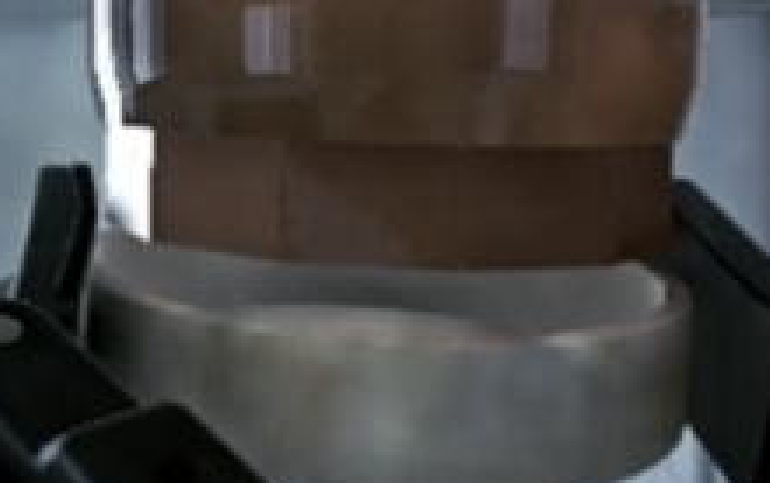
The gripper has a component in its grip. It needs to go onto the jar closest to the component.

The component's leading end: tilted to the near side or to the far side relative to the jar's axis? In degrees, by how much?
3° to the near side

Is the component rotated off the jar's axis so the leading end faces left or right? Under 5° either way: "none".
none

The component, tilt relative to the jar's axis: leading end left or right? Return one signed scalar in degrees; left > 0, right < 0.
-1

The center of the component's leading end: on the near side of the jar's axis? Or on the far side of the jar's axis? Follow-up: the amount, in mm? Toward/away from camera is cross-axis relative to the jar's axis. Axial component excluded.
Can't tell exactly from this view: probably between 11 mm to the near side and 4 mm to the far side. A closer look or another angle would help.
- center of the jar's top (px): [376, 225]
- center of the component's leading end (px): [368, 258]
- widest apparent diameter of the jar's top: 555 px
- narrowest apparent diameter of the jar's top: 70 px
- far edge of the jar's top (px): [376, 197]
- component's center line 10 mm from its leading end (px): [366, 338]
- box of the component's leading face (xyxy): [71, 205, 693, 345]
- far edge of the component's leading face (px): [370, 207]
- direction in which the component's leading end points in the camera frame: [0.03, -1.00, -0.03]
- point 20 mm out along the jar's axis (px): [374, 388]
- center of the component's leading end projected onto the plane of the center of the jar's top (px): [369, 224]
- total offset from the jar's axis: 1 mm
